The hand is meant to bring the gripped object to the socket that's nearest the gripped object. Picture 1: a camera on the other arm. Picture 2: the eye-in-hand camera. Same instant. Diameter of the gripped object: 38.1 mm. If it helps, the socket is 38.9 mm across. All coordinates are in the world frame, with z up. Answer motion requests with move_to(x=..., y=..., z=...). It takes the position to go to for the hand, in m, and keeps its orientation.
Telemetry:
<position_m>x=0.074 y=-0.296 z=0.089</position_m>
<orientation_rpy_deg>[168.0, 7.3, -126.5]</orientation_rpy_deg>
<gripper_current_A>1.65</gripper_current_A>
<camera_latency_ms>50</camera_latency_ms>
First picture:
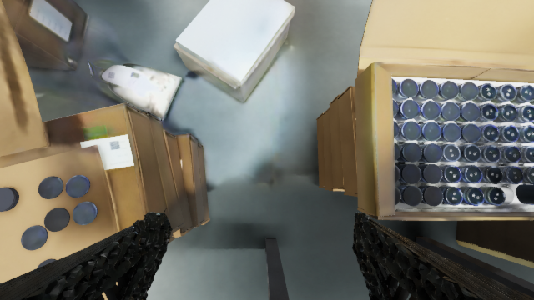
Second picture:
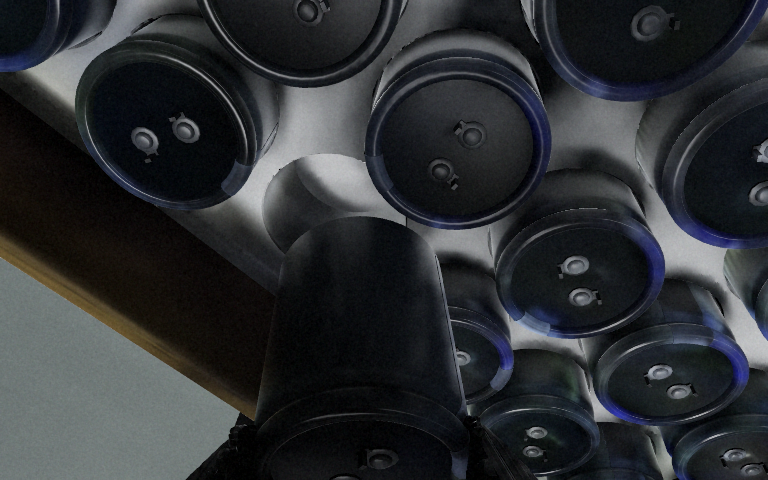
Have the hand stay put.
move_to(x=0.074, y=-0.296, z=0.089)
